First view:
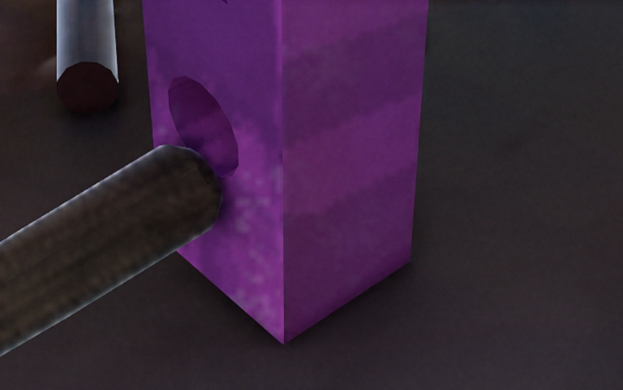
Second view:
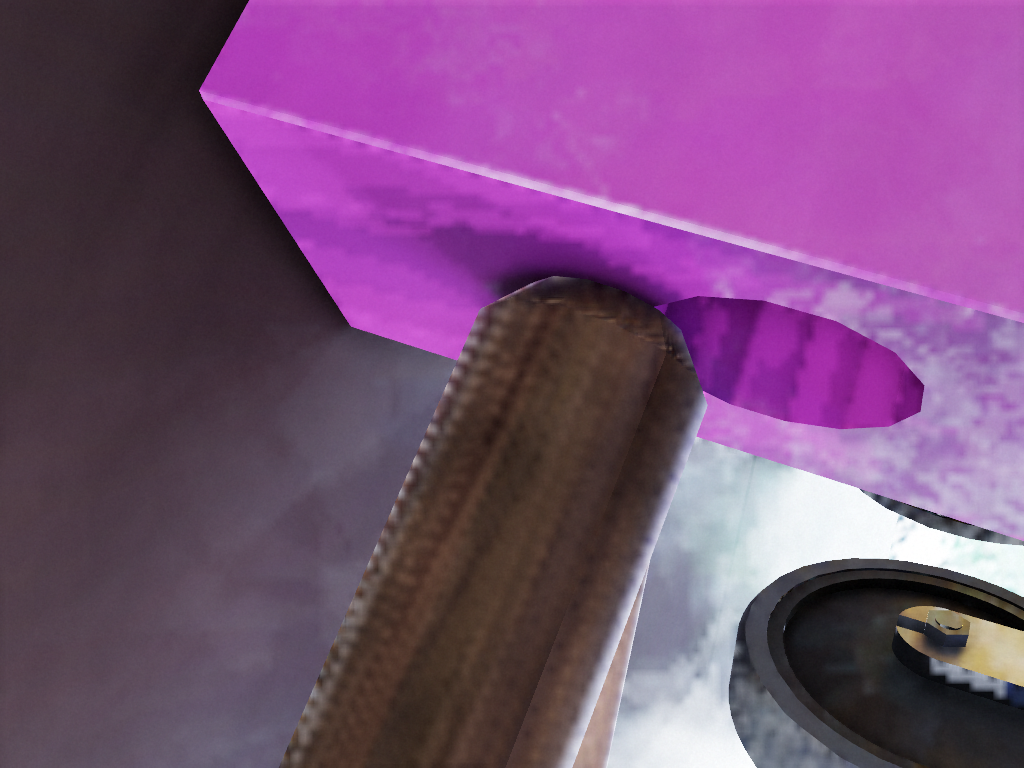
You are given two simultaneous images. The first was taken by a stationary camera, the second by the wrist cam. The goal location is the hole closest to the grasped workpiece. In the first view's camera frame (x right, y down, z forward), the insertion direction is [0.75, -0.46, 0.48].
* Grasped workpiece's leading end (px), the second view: (606, 320)
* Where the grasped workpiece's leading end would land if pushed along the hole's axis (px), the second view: (608, 315)
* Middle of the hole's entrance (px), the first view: (202, 127)
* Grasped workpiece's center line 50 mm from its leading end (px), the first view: (64, 261)
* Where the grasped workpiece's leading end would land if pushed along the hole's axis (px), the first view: (203, 176)
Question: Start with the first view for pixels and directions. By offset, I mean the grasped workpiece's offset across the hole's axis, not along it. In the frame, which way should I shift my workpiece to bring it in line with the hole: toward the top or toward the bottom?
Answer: top
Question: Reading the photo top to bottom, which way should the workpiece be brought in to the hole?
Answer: Toward the top
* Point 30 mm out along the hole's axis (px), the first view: (119, 173)
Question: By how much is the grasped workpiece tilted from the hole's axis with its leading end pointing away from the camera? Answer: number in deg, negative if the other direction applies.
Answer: -1.2
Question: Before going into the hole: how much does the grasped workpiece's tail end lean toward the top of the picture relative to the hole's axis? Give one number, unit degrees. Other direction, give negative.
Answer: -1.2
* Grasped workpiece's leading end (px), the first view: (201, 177)
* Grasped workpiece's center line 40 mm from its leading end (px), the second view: (476, 641)
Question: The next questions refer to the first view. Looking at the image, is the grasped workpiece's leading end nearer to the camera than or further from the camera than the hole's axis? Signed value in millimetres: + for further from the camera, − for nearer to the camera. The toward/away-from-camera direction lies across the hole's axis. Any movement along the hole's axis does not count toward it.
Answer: 16.0
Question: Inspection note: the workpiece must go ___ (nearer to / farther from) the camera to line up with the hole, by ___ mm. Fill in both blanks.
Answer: Nearer to, 16.0 mm
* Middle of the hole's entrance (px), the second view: (775, 368)
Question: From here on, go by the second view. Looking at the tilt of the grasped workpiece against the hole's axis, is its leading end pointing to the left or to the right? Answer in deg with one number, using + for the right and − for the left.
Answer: 1.6
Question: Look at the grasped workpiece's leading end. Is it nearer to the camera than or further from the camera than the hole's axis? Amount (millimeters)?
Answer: Further, 0.1 mm
